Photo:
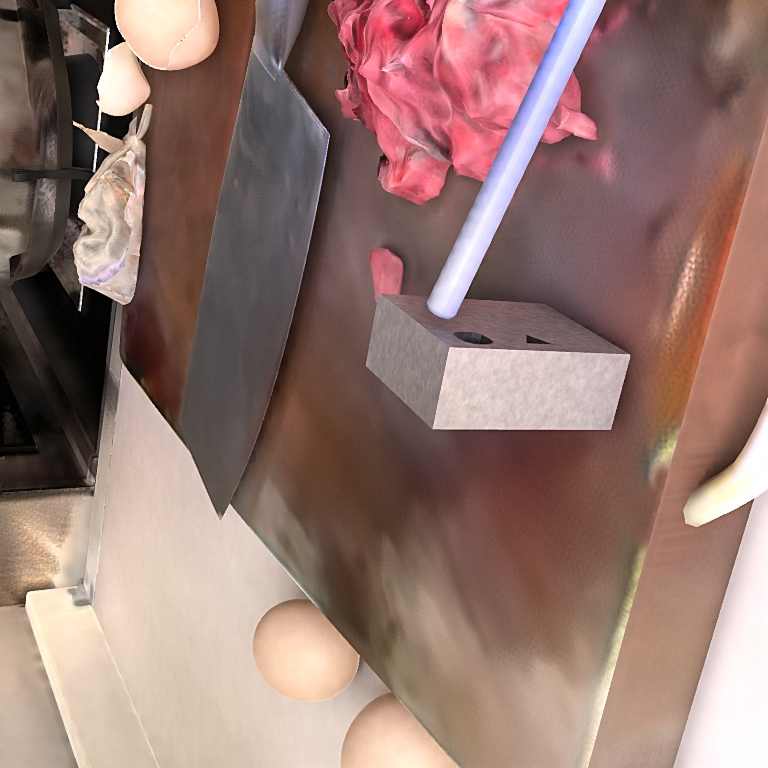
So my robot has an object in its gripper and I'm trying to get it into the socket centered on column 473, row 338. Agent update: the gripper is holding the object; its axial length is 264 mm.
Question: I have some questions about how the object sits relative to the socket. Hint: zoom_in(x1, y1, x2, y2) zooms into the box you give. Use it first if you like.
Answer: zoom_in(330, 160, 550, 380)
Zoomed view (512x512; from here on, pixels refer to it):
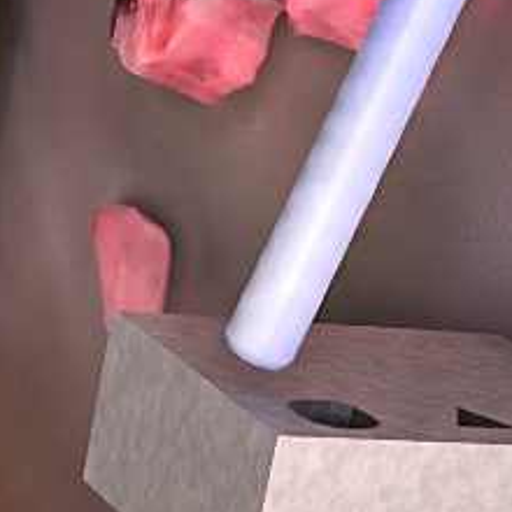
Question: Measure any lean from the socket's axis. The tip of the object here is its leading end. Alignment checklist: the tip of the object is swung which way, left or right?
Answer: left
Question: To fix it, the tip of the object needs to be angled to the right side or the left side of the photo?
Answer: It needs to be angled to the right side.
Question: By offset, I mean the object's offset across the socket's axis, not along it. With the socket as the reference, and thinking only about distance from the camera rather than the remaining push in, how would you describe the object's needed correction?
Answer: Closer to the camera
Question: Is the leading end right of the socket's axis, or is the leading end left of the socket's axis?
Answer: Left
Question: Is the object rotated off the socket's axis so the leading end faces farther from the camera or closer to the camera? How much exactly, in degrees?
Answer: 1 degree farther
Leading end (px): [253, 357]
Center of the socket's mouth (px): [333, 414]
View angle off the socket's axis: 74 degrees
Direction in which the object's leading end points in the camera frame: [-0.40, 0.85, 0.34]
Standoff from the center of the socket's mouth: 3 mm
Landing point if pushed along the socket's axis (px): [248, 384]
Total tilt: 14 degrees
